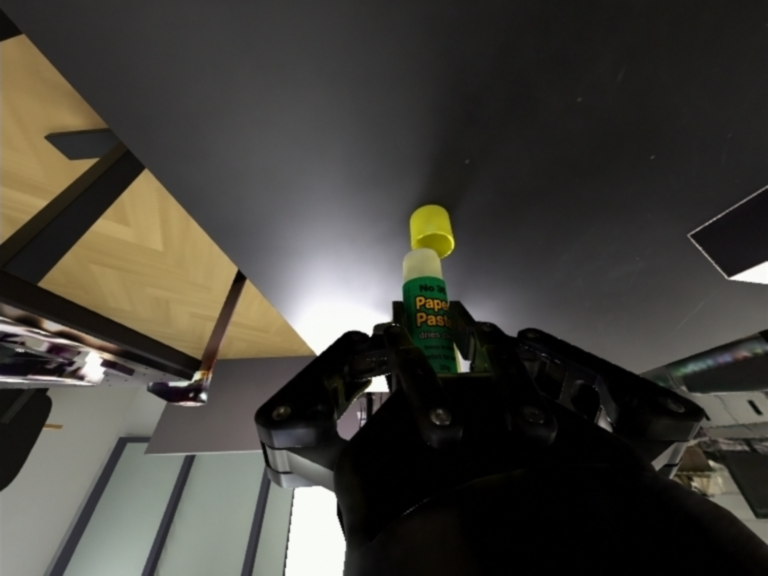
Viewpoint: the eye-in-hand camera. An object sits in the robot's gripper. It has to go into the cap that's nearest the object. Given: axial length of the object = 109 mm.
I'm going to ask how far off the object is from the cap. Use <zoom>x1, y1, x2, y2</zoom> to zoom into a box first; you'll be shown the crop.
<zoom>330, 210, 510, 390</zoom>
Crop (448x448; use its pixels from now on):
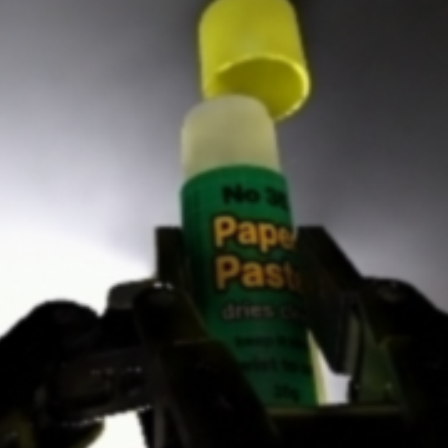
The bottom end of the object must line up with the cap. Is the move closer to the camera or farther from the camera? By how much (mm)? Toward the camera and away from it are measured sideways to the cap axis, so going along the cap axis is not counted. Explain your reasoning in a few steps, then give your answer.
Leading end at [225, 118], cap at [255, 92]
Gap along the axis ≈ 3.2 mm
Pushed straight in, it lands at [224, 109]
Its miss has a component of 12.6 px farther from the camera
Scale that way ≈ 2.25 px/mm
Offset = 12.6 / 2.25 = 5.6 mm
Answer: Closer, 5.6 mm
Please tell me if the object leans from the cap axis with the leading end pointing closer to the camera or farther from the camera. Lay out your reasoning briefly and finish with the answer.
If it were straight, the object would be seen about 50° from end-on
It's seen about 57° from end-on
Its back end leans 57 - 50 = 7° farther from the camera, so its leading end points closer to the camera
Answer: Closer
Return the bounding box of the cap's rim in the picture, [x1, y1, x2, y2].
[208, 58, 304, 123]
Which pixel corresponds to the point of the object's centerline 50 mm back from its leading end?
[241, 277]
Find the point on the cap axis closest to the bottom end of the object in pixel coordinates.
[256, 101]
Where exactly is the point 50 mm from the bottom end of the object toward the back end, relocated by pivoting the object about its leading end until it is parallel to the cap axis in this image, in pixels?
[240, 268]
